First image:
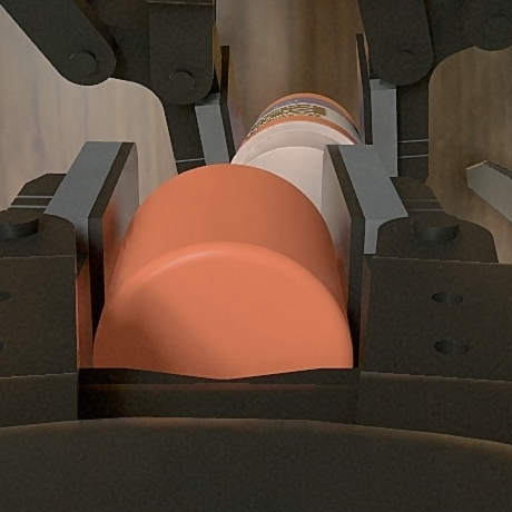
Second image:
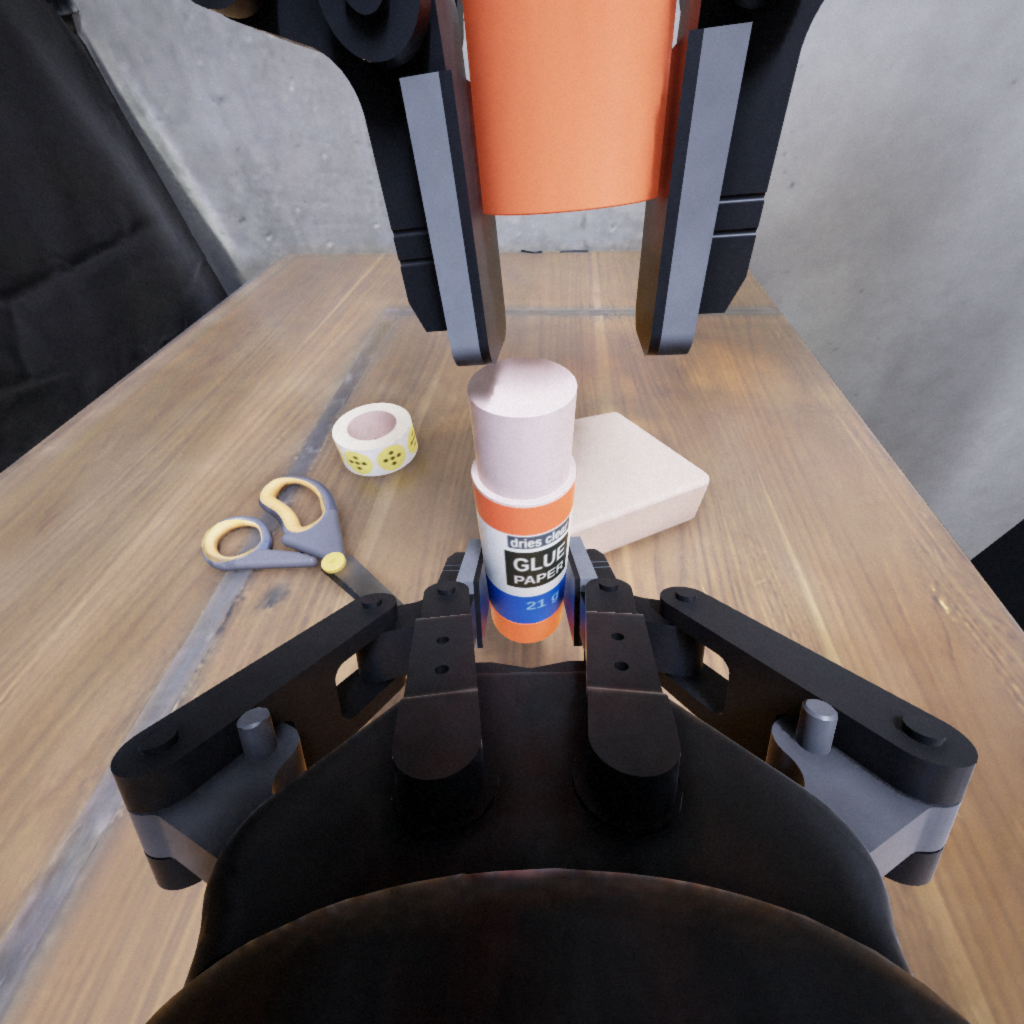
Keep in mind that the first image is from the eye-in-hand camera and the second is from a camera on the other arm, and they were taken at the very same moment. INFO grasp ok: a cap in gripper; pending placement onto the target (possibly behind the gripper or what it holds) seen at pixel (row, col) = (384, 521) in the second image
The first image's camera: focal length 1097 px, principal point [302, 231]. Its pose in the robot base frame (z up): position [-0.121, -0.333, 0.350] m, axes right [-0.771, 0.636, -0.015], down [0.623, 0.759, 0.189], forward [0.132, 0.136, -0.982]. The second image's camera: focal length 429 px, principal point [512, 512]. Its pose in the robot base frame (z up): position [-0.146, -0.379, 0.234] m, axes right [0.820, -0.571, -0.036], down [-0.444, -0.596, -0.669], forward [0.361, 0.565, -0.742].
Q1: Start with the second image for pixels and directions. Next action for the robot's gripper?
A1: Tilt the cap's tail end 3.3° to the right and 8.7° toward the viewer, pivoting on its leading end. Move the cap 7.9 mm to the left and 0.5 mm away from the viewer. Then guide it straight on.

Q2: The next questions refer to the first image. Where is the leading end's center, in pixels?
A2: [228, 266]

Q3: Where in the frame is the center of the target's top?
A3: [296, 222]

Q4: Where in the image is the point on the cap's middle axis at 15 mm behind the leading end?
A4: [226, 314]

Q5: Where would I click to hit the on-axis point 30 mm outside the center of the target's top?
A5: [291, 264]

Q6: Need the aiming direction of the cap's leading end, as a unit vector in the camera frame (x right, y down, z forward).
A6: [-0.05, -0.33, 0.94]

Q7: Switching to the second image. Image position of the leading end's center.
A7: [568, 203]

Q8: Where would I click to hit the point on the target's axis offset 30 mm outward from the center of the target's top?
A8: [518, 221]

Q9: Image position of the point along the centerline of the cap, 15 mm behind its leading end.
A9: [567, 69]

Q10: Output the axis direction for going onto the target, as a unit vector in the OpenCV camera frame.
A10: [0.04, 0.67, 0.74]

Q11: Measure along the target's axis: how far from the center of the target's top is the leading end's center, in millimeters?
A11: 32.4 mm

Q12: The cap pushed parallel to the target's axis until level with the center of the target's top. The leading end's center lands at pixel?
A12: [558, 385]

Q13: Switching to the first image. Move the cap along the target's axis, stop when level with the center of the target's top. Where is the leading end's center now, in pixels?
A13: [245, 220]

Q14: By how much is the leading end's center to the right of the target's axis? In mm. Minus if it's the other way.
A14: -7.9

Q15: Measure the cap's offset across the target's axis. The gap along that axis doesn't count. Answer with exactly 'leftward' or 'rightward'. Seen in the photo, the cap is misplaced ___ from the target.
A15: leftward
